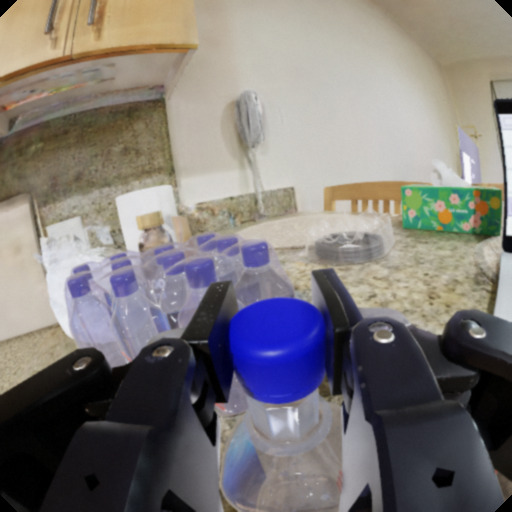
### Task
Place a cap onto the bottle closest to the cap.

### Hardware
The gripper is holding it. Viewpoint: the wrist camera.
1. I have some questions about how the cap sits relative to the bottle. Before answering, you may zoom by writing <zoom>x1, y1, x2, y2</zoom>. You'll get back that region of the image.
<zoom>190, 250, 370, 430</zoom>
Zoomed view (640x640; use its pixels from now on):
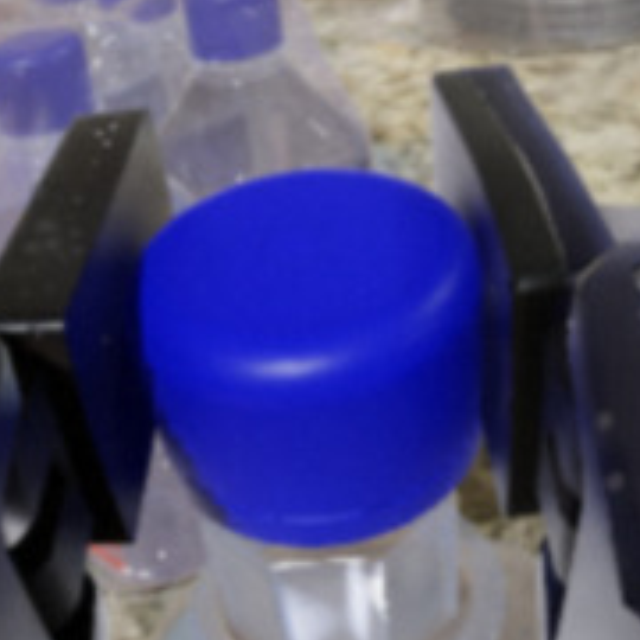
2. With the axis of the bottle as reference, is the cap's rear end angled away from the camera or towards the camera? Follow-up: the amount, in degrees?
3° towards
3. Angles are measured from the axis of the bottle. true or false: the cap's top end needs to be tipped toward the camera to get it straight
false
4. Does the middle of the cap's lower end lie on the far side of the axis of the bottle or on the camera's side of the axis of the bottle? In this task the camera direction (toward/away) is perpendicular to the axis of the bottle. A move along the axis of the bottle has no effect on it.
far side
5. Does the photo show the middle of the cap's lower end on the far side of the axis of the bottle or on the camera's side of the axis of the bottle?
far side
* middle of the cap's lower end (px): (325, 422)
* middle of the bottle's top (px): (327, 480)
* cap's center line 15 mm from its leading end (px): (304, 298)
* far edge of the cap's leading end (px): (310, 323)
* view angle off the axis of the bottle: 43°
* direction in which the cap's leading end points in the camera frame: [0.17, 0.93, 0.33]
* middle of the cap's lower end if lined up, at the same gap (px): (324, 459)
